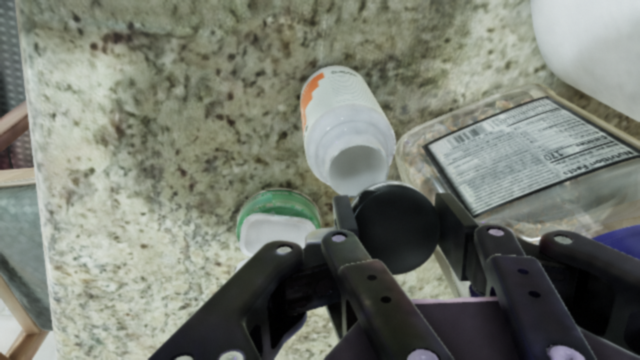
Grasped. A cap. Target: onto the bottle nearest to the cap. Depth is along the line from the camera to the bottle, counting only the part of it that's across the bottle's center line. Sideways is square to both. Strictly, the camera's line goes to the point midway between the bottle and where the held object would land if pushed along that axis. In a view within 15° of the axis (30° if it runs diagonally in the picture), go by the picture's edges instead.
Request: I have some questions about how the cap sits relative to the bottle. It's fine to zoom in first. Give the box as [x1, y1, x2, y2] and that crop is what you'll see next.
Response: [270, 100, 490, 320]
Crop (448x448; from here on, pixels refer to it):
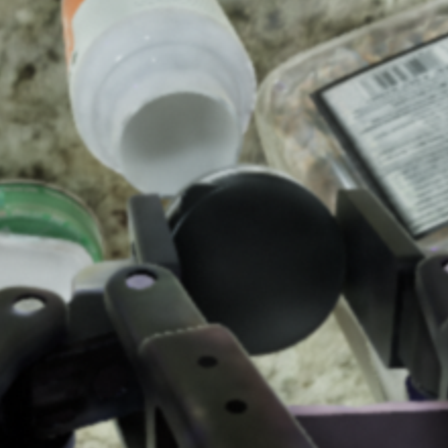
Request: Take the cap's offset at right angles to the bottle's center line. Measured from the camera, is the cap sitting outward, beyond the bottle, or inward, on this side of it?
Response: Outward
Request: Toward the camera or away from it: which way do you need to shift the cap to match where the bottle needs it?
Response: Toward
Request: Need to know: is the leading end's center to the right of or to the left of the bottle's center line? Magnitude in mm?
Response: right, 6 mm
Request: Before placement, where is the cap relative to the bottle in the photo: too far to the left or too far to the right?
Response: It's too far to the right.
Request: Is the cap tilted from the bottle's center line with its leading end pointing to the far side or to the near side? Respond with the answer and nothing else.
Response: far side
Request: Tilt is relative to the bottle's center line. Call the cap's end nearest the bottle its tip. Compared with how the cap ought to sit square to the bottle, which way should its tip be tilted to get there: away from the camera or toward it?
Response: Toward it
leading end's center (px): (241, 250)
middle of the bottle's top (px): (179, 145)
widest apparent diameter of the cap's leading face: 178 px
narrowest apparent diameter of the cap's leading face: 169 px
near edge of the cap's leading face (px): (211, 169)
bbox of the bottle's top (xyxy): [114, 87, 243, 199]
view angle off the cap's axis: 18 deg
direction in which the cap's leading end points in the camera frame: [0.02, -0.16, 0.99]
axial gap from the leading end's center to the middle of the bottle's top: 24 mm
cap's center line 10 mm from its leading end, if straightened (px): (252, 279)
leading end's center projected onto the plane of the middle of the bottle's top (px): (219, 190)
